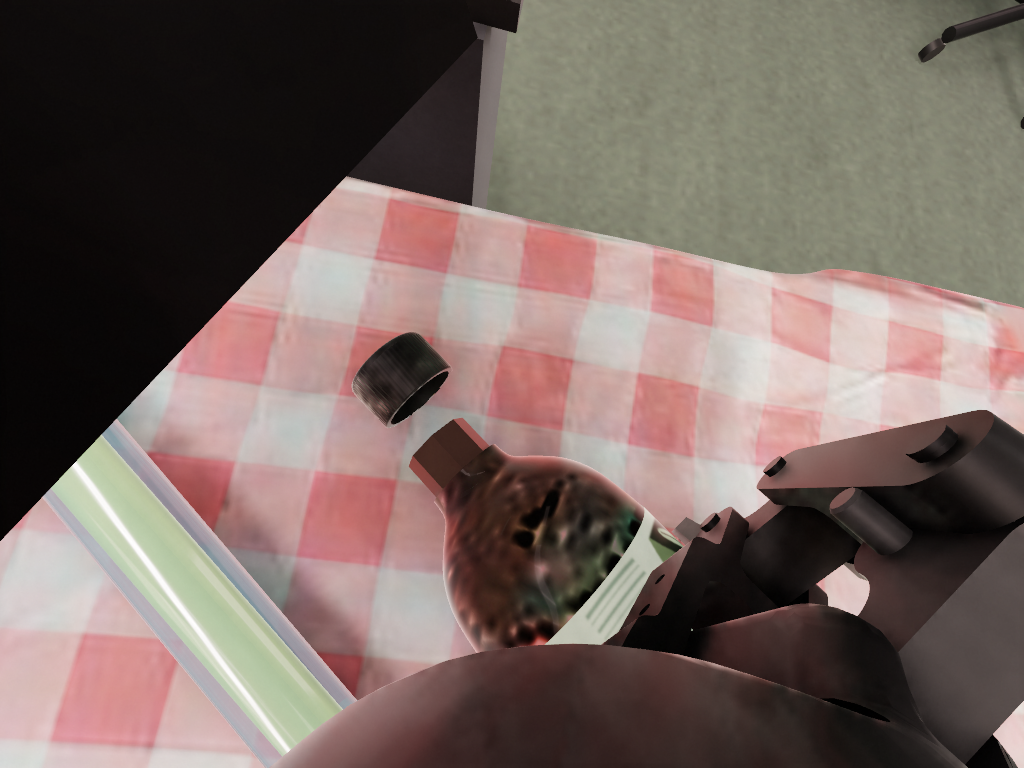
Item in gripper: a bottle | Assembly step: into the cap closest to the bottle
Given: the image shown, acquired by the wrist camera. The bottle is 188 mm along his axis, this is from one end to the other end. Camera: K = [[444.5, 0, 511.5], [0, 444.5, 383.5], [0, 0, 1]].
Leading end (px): (435, 441)
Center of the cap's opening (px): (420, 397)
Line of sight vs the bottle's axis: 78.2°
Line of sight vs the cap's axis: 79.3°
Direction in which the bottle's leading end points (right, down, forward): [-0.70, -0.69, 0.18]
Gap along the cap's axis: 13 mm
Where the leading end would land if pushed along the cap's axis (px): (408, 412)
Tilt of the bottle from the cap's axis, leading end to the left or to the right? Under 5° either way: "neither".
neither
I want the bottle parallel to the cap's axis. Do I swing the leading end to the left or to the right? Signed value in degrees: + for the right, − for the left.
-0.5
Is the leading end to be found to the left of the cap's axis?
Yes
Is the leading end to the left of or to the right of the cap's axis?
Left
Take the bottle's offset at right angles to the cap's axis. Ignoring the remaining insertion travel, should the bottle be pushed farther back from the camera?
No.
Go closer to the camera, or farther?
Closer.
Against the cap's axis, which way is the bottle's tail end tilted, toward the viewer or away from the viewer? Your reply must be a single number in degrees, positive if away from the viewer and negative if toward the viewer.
-6.4
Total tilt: 6.4°
